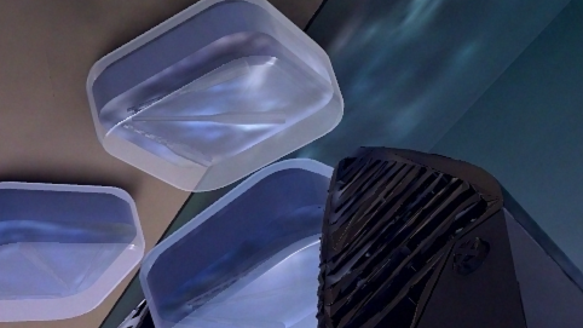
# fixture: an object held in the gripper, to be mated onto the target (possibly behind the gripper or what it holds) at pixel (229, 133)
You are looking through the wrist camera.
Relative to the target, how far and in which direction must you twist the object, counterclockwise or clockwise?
Twist it 7° clockwise.

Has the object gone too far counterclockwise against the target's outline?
Yes

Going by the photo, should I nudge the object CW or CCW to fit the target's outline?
Nudge it 7° CW.

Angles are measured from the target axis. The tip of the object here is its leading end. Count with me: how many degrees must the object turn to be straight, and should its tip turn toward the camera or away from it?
3 degrees, toward the camera.

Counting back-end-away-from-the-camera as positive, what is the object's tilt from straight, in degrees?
-3 degrees

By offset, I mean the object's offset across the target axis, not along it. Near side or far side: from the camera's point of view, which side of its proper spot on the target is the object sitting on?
Near side

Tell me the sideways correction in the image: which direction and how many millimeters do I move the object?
Left, 2 mm

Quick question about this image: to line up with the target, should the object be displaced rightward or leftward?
It should be displaced leftward.

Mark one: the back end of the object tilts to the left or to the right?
right

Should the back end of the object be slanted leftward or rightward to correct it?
It should be slanted leftward.
